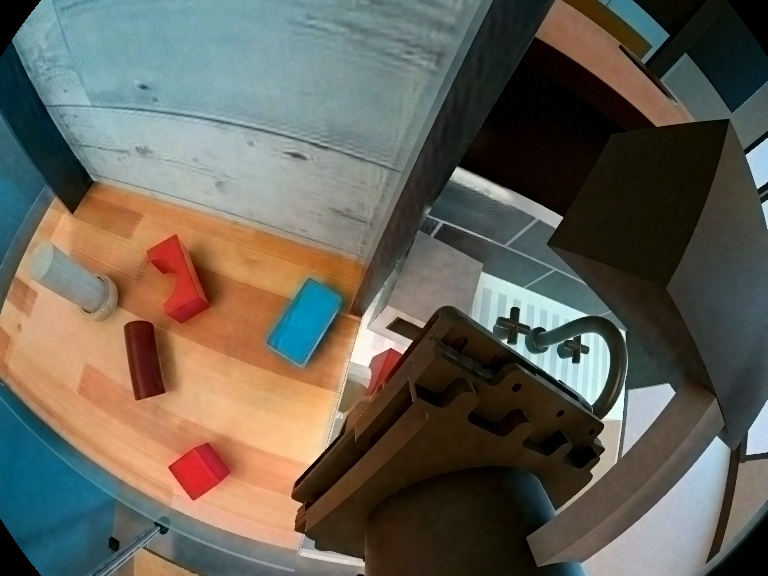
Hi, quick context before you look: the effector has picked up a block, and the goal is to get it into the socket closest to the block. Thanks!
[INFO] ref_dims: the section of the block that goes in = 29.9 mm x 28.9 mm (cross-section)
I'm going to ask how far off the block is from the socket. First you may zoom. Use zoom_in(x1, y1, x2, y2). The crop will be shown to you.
zoom_in(340, 280, 480, 420)
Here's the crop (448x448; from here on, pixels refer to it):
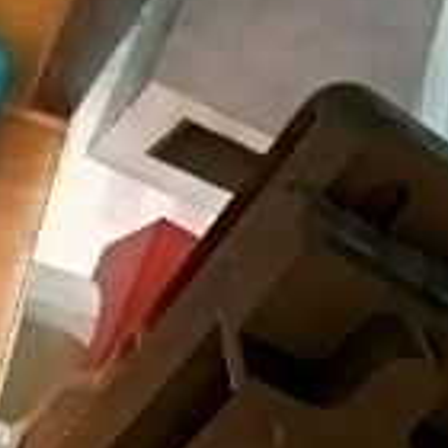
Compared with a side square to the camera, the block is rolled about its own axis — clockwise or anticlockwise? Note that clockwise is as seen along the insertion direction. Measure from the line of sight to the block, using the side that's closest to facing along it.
Clockwise
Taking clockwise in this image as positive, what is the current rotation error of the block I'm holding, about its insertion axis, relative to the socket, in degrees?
+9°
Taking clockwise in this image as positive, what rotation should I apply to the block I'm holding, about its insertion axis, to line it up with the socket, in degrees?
-9°
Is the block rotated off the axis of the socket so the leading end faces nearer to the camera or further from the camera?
Further
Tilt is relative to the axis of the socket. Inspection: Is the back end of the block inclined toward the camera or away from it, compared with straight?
The back end is inclined 9° toward the camera.
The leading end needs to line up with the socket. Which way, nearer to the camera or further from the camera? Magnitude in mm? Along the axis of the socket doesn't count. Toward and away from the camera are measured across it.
Unclear from this view: somewhere between 7 mm nearer and 3 mm further. A closer look or another angle would help.
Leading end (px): (192, 263)
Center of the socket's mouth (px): (236, 171)
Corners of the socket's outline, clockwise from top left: (152, 155), (190, 122), (330, 187), (276, 212)
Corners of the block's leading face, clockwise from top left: (104, 243), (163, 214), (286, 283), (216, 304)
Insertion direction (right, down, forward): [0.37, -0.84, 0.40]
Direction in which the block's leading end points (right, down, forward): [0.36, -0.76, 0.54]
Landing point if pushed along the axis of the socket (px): (229, 168)
